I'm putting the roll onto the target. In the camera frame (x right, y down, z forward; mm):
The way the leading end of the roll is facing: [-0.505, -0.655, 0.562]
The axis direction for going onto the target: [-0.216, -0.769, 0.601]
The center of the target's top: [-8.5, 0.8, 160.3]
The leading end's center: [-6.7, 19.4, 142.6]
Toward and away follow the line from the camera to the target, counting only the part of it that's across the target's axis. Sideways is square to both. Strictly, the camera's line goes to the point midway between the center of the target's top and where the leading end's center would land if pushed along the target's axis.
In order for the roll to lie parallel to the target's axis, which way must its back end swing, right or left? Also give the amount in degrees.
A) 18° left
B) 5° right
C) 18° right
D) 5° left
A

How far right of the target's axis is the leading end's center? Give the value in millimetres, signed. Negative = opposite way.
-3.5

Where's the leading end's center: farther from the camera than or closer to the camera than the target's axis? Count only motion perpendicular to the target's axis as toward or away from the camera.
Closer

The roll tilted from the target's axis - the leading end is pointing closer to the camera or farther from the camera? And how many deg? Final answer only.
Farther, 1°
